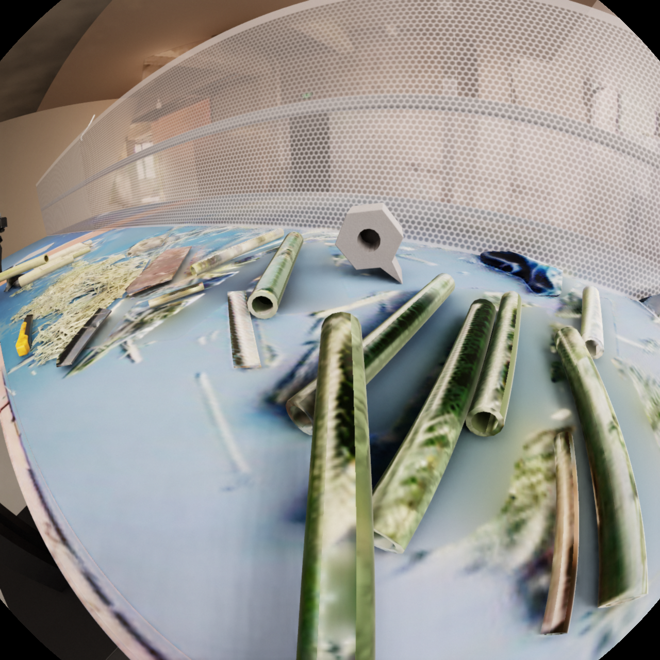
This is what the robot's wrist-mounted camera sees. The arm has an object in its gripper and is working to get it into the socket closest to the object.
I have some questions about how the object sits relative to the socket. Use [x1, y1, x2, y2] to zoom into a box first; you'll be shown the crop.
[160, 150, 450, 440]
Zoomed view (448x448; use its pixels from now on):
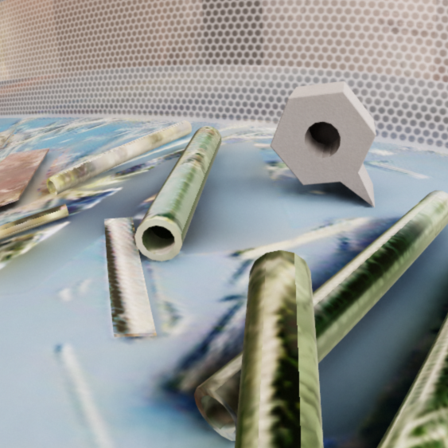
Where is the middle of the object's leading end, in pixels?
(280, 276)
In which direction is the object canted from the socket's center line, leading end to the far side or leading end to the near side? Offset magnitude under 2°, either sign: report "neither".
Near side
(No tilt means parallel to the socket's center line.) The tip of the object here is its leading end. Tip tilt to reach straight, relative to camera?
2.9° away from the camera.
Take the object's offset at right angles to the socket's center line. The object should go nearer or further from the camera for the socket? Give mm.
Nearer, 6 mm.
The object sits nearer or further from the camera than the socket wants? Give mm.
Further, 6 mm.
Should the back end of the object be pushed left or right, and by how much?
Left, 9.6°
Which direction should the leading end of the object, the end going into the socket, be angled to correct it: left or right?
right
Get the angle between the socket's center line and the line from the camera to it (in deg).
16.1°
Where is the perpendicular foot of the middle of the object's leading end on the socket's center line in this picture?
(291, 266)
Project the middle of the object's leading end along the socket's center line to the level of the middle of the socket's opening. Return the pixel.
(316, 146)
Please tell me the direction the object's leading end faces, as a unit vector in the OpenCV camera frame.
[0.03, -0.62, 0.79]
